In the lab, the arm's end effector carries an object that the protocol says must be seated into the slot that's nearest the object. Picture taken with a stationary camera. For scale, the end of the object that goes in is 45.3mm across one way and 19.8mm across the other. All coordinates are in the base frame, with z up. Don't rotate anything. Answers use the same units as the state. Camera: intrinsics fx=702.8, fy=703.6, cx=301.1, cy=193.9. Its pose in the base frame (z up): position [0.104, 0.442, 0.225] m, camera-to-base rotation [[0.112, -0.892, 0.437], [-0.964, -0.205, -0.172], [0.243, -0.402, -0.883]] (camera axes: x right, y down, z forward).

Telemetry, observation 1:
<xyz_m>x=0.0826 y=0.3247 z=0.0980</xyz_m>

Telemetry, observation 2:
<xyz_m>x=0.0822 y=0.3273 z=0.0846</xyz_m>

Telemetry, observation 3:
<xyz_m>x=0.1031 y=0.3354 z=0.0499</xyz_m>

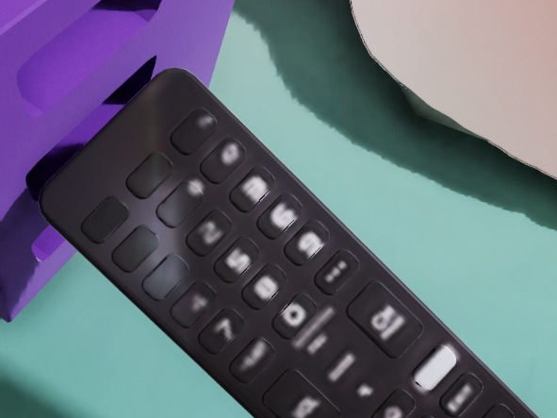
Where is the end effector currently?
x=0.1031 y=0.3354 z=0.0499
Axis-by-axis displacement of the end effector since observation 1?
x=0.0205 y=0.0107 z=-0.0481
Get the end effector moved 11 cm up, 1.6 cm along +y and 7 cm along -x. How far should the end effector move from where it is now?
x=-0.0700 y=0.0160 z=0.1100
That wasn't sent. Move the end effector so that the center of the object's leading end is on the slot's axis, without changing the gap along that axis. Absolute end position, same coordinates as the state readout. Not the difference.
x=0.1051 y=0.3344 z=0.0397
